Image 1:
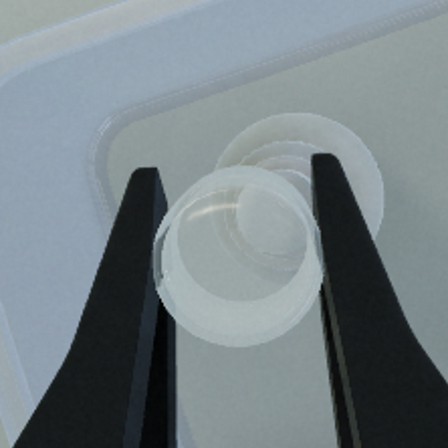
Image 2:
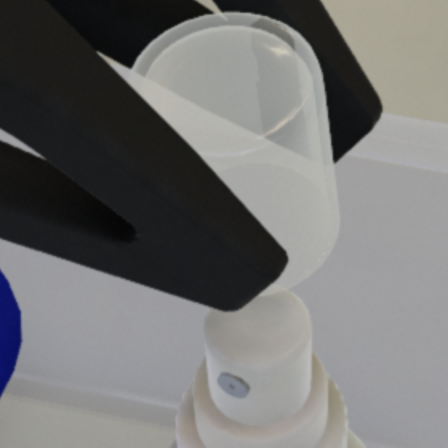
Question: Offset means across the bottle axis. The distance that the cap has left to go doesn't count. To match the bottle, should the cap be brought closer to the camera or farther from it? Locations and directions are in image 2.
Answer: Closer
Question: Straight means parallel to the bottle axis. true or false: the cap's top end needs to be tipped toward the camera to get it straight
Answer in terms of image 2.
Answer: false
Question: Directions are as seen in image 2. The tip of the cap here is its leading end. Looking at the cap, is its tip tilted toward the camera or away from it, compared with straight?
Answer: away
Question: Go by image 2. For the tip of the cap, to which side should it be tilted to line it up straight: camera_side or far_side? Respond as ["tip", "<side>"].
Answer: ["tip", "camera_side"]
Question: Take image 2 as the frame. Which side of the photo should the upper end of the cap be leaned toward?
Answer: The right.
